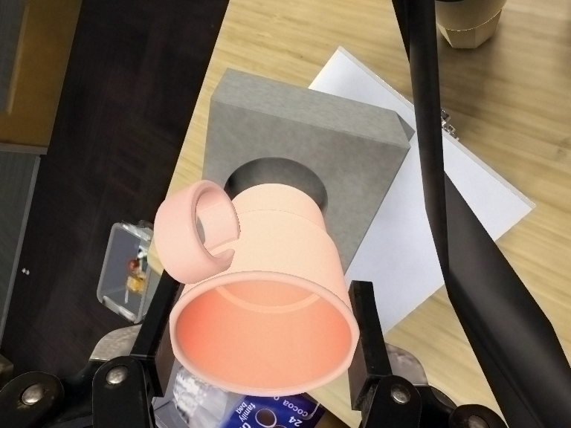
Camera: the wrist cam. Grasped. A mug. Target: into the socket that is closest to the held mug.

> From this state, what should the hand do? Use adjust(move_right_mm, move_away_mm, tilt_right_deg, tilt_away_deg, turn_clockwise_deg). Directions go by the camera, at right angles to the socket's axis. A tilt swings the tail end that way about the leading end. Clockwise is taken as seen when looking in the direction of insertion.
adjust(-0.7, -5.0, -1, 5, 0)

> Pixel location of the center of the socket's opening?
(275, 203)

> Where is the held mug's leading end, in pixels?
(274, 224)

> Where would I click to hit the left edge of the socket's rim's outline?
(222, 196)

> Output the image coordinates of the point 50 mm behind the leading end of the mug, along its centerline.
(266, 306)

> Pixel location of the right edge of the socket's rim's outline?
(327, 209)

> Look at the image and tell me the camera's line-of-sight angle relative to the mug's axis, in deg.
36°

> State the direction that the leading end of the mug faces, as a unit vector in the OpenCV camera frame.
[0.03, -0.57, 0.82]

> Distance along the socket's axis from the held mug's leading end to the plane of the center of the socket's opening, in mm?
10.3 mm

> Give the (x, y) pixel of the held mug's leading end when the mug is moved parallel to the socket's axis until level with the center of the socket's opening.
(275, 211)

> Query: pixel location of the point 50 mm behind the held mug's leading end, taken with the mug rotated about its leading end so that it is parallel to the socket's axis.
(263, 313)

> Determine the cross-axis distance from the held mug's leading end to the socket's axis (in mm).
5.1 mm
